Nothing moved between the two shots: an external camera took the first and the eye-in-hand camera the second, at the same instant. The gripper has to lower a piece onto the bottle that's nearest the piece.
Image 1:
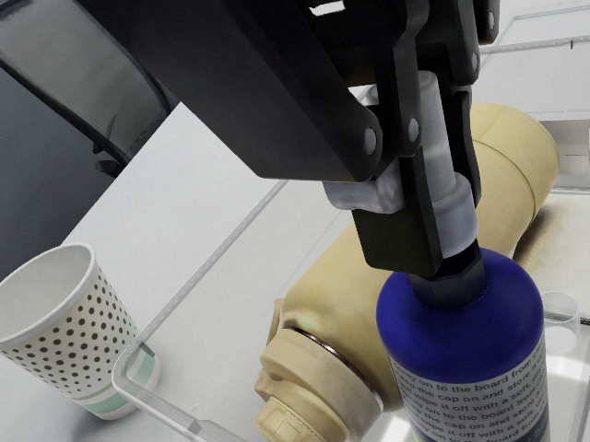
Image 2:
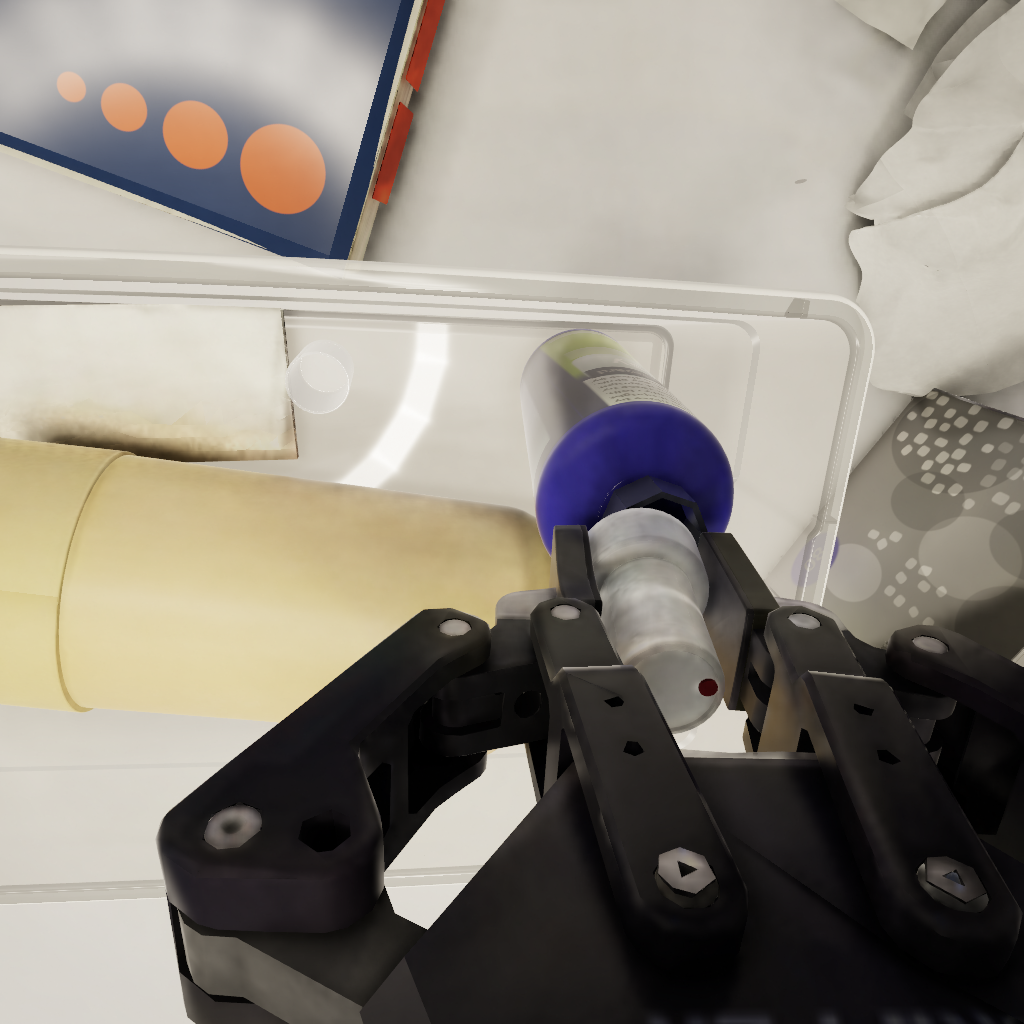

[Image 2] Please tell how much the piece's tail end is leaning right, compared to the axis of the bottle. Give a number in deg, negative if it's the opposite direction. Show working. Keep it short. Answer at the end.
Leading end at x=636, y=564
30 mm back along its center line: x=660, y=635
If it were straight, that would be at x=678, y=630
The difference has a component of 16.5 px left
At about 5.13 px/mm, that's 16.5 / 5.13 = 3.2 mm
Its tail end leans asin(3.2 / 30) = 6° that way, so its leading end points right
Final answer: -6
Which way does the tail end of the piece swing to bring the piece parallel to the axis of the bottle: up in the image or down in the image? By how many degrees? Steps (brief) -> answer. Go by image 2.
Leading end at x=636, y=564
30 mm back along its center line: x=660, y=635
If it were straight, that would be at x=678, y=630
The difference has a component of 4.4 px down in the image
At about 4.65 px/mm, that's 4.4 / 4.65 = 0.9 mm
Its tail end leans asin(0.9 / 30) = 2° that way, so its leading end points up in the image
Final answer: 2° up
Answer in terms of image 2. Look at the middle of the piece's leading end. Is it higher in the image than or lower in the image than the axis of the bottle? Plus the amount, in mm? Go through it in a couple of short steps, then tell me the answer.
Leading end at x=636, y=564, bottle at x=660, y=539
Gap along the axis ≈ 2.1 mm
Pushed straight on, it lands at x=633, y=560
Its miss has a component of 20.1 px down in the image
Scale that way ≈ 4.04 px/mm
Offset = 20.1 / 4.04 = 5.0 mm
Final answer: 5.0 mm lower
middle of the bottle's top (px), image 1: x=441, y=253
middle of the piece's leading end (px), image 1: x=430, y=233
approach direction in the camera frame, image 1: [0.35, 0.75, 0.56]
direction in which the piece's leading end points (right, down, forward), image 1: [0.32, 0.82, 0.48]
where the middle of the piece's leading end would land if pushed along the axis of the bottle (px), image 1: x=431, y=238
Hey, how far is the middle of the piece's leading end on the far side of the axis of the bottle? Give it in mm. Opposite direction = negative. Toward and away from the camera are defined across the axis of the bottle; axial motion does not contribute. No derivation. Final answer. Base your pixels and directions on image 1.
7.5
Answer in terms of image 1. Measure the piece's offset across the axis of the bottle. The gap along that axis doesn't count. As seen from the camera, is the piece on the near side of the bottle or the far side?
far
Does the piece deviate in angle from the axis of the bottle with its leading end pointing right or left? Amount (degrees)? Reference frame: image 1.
1° left
